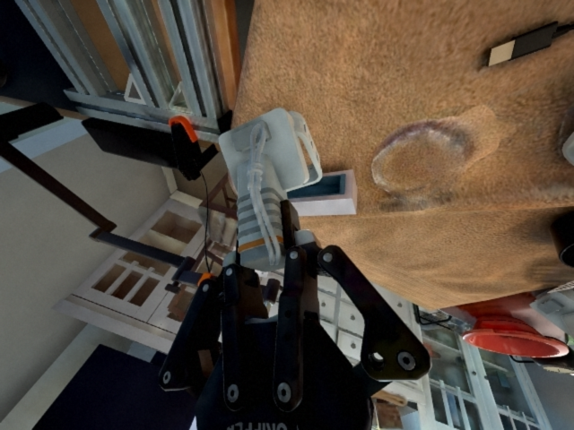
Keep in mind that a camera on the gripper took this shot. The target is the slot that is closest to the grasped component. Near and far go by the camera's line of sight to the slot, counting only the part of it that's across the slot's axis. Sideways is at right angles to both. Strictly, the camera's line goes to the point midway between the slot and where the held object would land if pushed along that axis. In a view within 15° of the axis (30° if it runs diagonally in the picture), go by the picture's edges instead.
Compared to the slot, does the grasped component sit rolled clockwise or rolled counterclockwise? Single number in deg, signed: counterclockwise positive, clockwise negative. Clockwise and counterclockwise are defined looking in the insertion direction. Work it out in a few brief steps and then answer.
Across its leading end, its midline runs from (269, 188) to (317, 173)
Matched to the slot, that would run from (270, 183) to (317, 178)
So it's rolled about 13° counterclockwise
Answer: +13
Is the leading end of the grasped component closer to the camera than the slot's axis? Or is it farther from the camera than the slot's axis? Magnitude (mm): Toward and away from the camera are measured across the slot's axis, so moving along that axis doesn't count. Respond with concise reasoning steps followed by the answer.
Leading end at (292, 181), slot at (309, 187)
Gap along the axis ≈ 26.1 mm
Pushed straight in, it lands at (300, 193)
Its miss has a component of 0.6 px closer to the camera
Scale that way ≈ 0.58 px/mm
Offset = 0.6 / 0.58 = 1.0 mm
Answer: 1.0 mm closer
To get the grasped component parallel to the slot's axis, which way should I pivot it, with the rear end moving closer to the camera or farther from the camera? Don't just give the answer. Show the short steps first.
Leading end at (292, 181)
50 mm back along its center line: (272, 153)
If it were straight, that would be at (272, 150)
The difference has a component of 2.4 px closer to the camera
At about 0.61 px/mm, that's 2.4 / 0.61 = 3.9 mm
Its rear end leans asin(3.9 / 50) = 4° that way, so its leading end points farther from the camera
Answer: farther
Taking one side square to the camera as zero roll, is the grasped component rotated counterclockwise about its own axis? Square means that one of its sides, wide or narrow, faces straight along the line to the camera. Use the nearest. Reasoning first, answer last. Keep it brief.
Across its leading end, its midline runs from (269, 188) to (317, 173)
Square to the camera, that would run from (271, 196) to (313, 166)
So it's rolled about 23° clockwise
Answer: no
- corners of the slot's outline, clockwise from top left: (284, 182), (340, 175), (339, 193), (281, 198)
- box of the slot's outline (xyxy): [281, 175, 340, 198]
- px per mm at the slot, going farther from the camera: 0.6
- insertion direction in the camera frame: [0.41, 0.47, 0.78]
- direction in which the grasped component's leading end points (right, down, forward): [0.40, 0.39, 0.83]
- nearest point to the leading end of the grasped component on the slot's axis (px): (302, 174)
